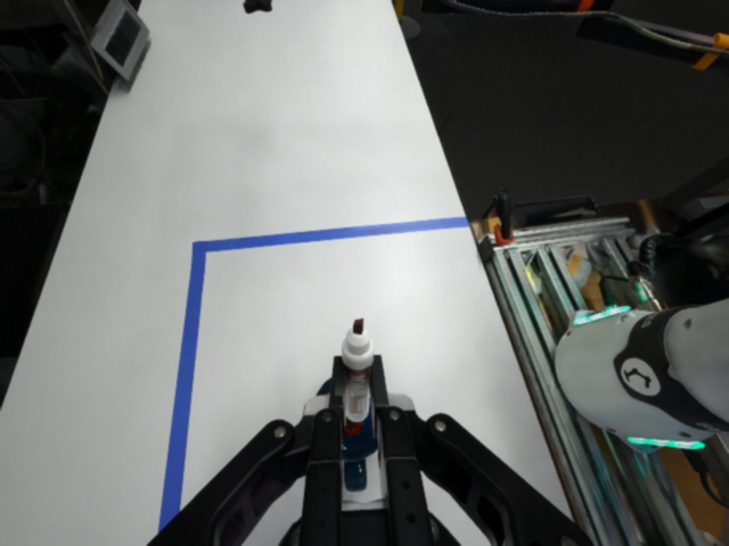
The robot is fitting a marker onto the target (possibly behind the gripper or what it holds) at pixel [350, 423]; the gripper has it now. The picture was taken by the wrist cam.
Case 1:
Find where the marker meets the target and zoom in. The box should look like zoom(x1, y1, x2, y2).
zoom(290, 350, 410, 470)
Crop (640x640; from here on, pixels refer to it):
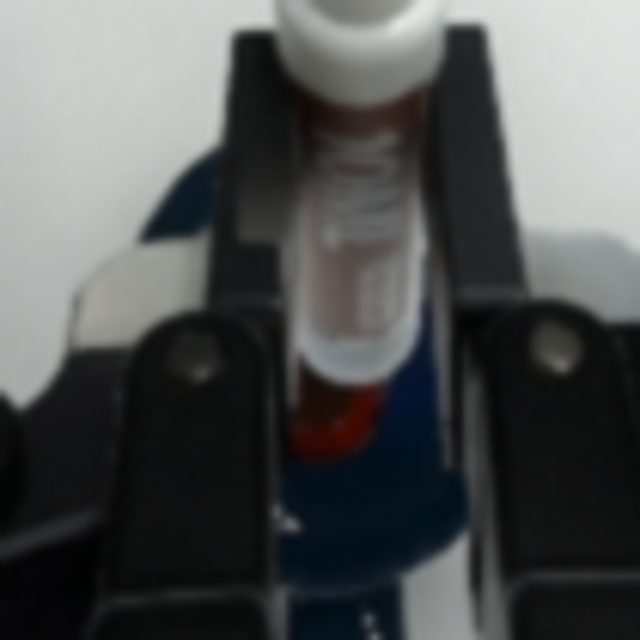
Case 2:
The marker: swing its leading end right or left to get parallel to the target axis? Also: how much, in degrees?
0 deg
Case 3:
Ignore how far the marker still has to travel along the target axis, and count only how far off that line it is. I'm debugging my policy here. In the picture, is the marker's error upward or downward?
Upward
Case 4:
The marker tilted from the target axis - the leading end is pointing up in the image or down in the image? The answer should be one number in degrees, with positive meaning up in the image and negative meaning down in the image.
-21
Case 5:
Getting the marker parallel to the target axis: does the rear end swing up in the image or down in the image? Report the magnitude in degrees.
21 deg down
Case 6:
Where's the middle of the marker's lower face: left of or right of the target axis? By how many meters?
0.0049 m right
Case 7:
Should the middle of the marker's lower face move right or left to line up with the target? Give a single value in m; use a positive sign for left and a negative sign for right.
0.0049
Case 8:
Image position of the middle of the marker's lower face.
[355, 317]
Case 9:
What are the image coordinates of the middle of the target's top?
[320, 389]
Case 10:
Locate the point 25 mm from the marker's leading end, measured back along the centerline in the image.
[357, 246]
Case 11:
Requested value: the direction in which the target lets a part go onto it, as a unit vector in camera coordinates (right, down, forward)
[-0.03, 0.41, 0.91]
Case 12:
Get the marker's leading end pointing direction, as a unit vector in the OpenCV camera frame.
[-0.03, 0.71, 0.70]
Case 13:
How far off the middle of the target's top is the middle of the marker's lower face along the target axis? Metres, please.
Hard to tell from nearly end-on: roughly 0.0000 to 0.0100 m. A side view would help.
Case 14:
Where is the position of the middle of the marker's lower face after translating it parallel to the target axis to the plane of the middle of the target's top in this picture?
[355, 316]
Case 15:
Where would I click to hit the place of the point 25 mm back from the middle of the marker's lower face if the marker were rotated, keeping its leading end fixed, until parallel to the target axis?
[356, 325]
